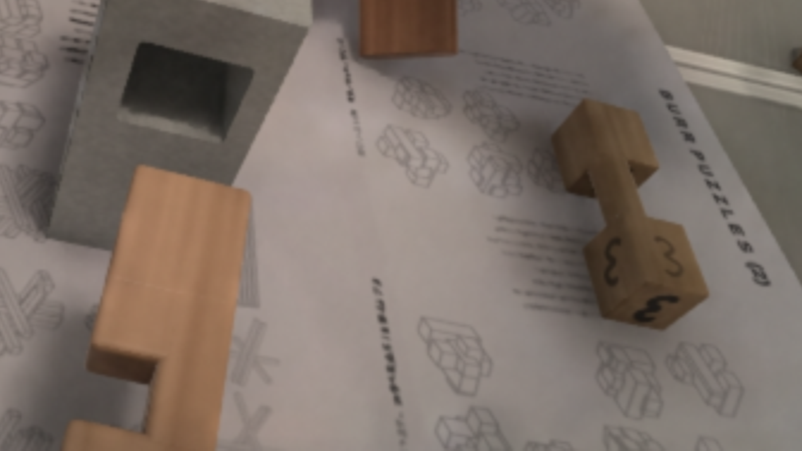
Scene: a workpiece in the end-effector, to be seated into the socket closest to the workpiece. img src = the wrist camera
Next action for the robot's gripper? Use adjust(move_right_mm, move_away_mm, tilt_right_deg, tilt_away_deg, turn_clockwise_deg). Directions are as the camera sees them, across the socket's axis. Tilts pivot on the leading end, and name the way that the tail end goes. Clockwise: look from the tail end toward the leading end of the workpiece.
adjust(-2.1, -4.7, 5, -1, 4)
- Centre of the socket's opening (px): (183, 95)
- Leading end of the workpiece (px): (184, 208)
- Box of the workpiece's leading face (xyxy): [121, 160, 254, 251]
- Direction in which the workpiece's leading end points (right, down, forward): [0.12, -0.72, 0.68]
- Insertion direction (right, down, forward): [0.03, -0.72, 0.69]
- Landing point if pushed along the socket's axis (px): (193, 114)
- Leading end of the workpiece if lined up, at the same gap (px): (173, 189)
